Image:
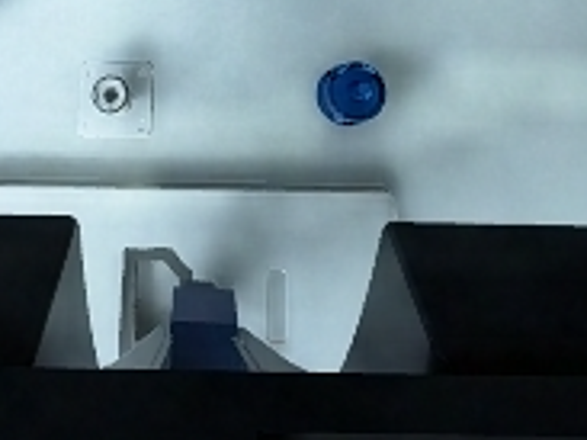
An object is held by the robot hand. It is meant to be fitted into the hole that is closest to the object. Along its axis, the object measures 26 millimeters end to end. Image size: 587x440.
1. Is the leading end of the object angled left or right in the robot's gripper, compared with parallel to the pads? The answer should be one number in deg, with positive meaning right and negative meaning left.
0
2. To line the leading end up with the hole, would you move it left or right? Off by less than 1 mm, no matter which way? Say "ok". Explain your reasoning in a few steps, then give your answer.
Leading end at (200, 322), hole at (154, 306)
Gap along the axis ≈ 8.5 mm
Pushed straight in, it lands at (200, 313)
Its miss has a component of 45.2 px right
Scale that way ≈ 4.55 px/mm
Offset = 45.2 / 4.55 = 9.9 mm
Answer: left
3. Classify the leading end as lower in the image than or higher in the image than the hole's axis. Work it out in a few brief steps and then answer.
Leading end at (200, 322), hole at (154, 306)
Gap along the axis ≈ 8.5 mm
Pushed straight in, it lands at (200, 313)
Its miss has a component of 8.0 px down in the image
Scale that way ≈ 5.06 px/mm
Offset = 8.0 / 5.06 = 1.6 mm
Answer: lower
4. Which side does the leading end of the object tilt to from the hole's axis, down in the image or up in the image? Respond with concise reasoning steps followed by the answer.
Leading end at (200, 322)
10 mm back along its center line: (200, 343)
If it were straight, that would be at (201, 333)
The difference has a component of 10.3 px down in the image
At about 5.73 px/mm, that's 10.3 / 5.73 = 1.8 mm
Its rear end leans asin(1.8 / 10) = 10° that way, so its leading end points up in the image
Answer: up
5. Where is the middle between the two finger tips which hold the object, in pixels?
(196, 347)
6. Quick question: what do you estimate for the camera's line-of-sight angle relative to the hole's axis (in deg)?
10°
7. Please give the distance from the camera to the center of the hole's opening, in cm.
19.0 cm
